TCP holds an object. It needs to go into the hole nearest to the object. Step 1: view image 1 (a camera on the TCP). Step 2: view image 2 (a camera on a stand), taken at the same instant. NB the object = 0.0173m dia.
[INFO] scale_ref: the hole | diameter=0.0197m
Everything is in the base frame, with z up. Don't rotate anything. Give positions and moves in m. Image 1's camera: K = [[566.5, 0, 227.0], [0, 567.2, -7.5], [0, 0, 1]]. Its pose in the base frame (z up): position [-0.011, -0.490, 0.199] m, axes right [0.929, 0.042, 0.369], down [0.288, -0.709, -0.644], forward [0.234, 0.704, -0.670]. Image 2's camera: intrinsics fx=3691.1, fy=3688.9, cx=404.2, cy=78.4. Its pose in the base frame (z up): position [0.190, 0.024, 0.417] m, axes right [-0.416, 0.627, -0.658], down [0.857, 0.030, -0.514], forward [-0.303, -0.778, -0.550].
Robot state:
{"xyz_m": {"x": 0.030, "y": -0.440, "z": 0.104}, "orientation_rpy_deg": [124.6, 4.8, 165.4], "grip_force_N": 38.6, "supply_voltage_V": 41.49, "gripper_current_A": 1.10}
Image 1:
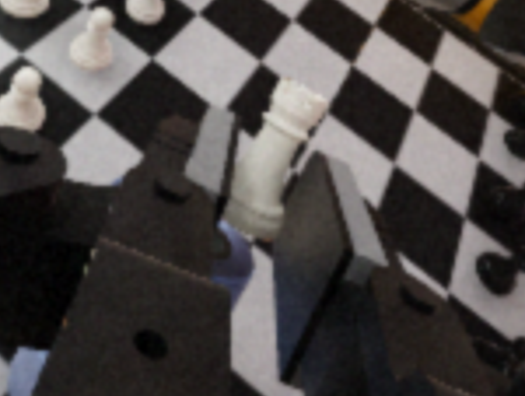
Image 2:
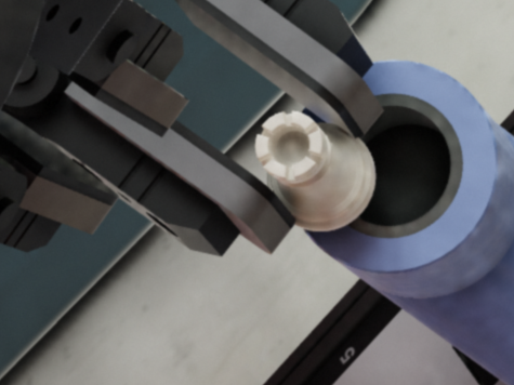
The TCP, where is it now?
{"x": 0.030, "y": -0.440, "z": 0.104}

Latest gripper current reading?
1.10 A
